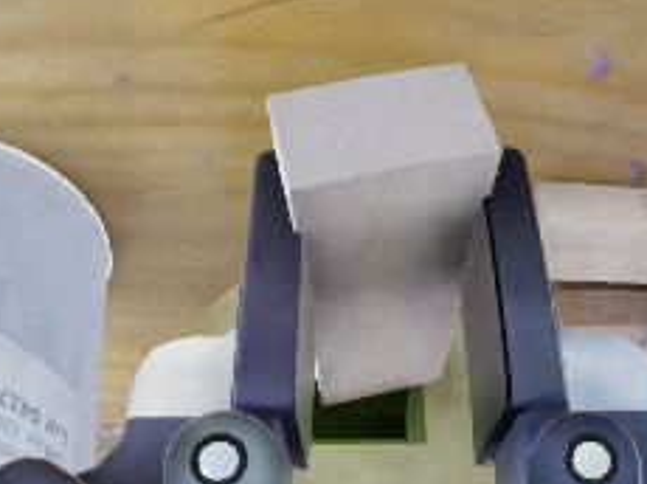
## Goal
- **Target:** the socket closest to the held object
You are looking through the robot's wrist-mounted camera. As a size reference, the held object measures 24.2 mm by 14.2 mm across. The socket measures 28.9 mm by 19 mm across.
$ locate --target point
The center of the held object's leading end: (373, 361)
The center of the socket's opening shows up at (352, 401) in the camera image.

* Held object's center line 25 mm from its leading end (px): (375, 309)
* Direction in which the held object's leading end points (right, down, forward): [0.00, 0.34, 0.94]
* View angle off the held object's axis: 21 deg
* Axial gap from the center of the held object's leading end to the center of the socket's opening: 17.6 mm
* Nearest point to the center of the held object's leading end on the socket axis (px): (353, 360)
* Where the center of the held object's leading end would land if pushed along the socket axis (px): (370, 402)
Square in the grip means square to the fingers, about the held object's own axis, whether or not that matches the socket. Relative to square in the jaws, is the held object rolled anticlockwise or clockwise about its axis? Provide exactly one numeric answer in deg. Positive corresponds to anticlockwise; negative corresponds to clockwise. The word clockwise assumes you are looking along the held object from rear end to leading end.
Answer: +13
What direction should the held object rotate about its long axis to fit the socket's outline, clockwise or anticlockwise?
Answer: Clockwise
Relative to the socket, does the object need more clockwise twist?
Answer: Yes.
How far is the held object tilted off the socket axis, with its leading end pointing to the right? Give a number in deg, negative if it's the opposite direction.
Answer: +1
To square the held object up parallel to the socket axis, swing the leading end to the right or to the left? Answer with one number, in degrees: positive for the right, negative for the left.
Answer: -1
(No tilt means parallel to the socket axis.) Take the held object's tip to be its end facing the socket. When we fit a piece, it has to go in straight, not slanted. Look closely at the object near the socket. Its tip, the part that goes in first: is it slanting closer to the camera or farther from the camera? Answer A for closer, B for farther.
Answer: B
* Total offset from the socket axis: 4.1 mm
